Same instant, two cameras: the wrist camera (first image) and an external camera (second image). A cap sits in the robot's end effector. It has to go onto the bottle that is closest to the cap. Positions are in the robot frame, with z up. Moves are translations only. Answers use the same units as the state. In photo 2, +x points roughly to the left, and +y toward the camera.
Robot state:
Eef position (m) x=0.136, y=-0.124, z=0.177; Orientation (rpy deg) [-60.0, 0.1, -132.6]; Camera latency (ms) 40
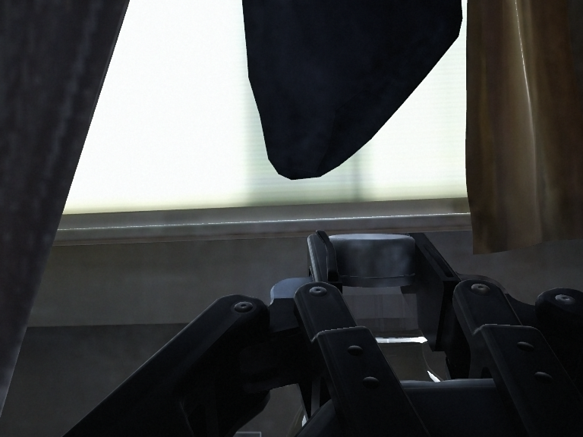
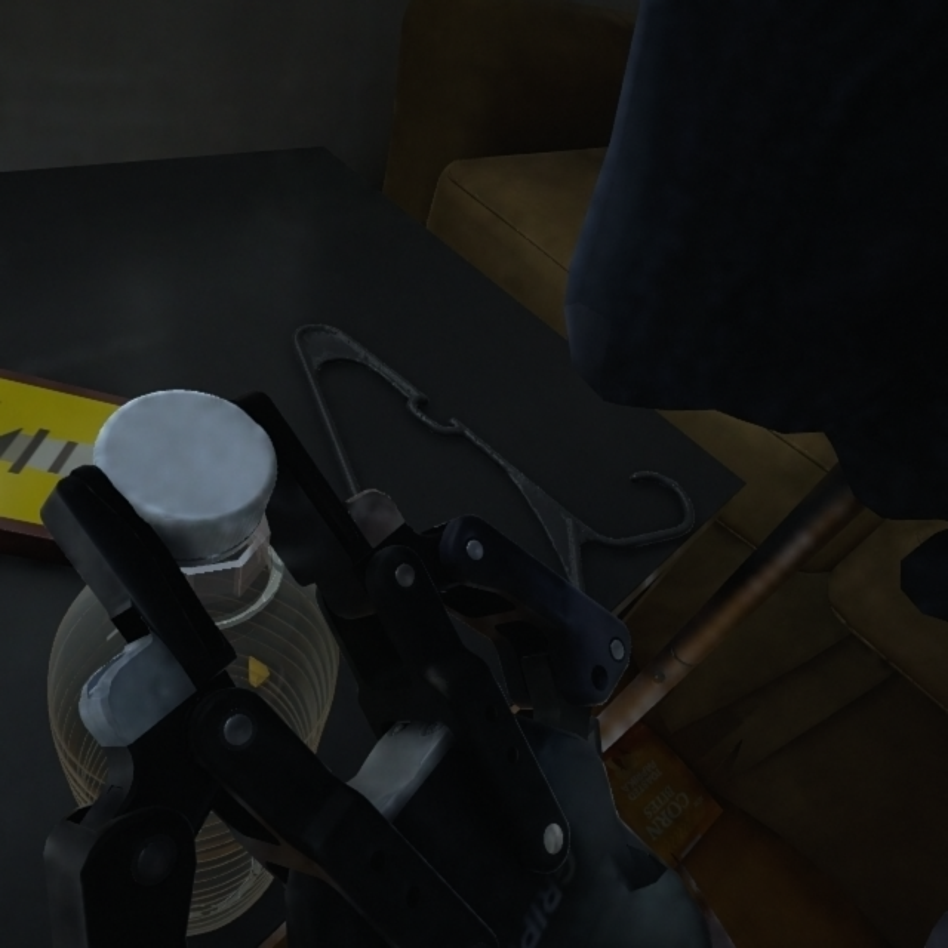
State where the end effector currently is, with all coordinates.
x=0.136, y=-0.124, z=0.177

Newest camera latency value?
40 ms

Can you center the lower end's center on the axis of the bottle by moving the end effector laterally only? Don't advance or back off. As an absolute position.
x=0.132, y=-0.122, z=0.177

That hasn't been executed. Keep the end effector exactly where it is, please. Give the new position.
x=0.136, y=-0.124, z=0.177
